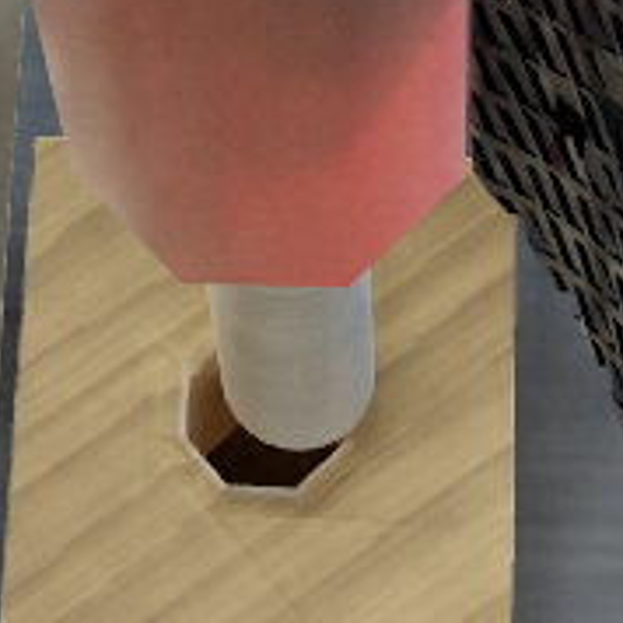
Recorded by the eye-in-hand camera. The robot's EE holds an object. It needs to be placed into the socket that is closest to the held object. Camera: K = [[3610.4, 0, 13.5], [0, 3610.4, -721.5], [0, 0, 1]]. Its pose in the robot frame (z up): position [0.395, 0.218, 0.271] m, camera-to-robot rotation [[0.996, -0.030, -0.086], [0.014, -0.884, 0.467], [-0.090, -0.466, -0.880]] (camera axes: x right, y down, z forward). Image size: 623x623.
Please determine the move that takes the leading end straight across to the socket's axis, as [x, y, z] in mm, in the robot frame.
[-2.4, 2.4, 0.0]

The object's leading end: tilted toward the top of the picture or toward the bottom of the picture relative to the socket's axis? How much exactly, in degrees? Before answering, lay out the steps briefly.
Leading end at (298,376)
50 mm back along its center line: (260,17)
If it were straight, that would be at (274,147)
The difference has a component of 132.5 px toward the top of the picture
At about 22.54 px/mm, that's 132.5 / 22.54 = 5.9 mm
Its tail end leans asin(5.9 / 50) = 7° that way, so its leading end points toward the bottom of the picture
Final answer: Down, 7°

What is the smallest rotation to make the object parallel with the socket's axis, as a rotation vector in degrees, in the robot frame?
[7, 1, 0]

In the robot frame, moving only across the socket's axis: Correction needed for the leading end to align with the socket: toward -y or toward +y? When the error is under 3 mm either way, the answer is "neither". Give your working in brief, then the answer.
Move to the right ≈ -2.4 mm, along [1.00, 0.01, 0.00]
Move toward the bottom of the picture ≈ -2.4 mm, along [0.01, -1.00, 0.00]
y: -2.4 × 0.01 + -2.4 × -1.0 = 2.4 mm
Final answer: neither

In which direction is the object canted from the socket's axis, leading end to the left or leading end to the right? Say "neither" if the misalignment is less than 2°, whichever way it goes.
neither

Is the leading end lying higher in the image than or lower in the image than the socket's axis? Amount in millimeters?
Lower, 2.4 mm

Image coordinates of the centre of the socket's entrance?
(263,394)

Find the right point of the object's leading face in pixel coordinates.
(375,374)

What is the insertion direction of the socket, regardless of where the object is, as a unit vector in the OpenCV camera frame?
[0.09, 0.47, 0.88]

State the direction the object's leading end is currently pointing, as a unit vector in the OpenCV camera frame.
[0.10, 0.57, 0.82]

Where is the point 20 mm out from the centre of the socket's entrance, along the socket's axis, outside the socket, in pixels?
(252,324)

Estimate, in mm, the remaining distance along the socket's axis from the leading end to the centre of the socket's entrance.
Hard to tell from nearly end-on: about 0 to 21 mm. A side view would settle it.

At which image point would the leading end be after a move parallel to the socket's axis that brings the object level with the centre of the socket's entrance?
(304,435)

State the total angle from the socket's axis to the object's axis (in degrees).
7°
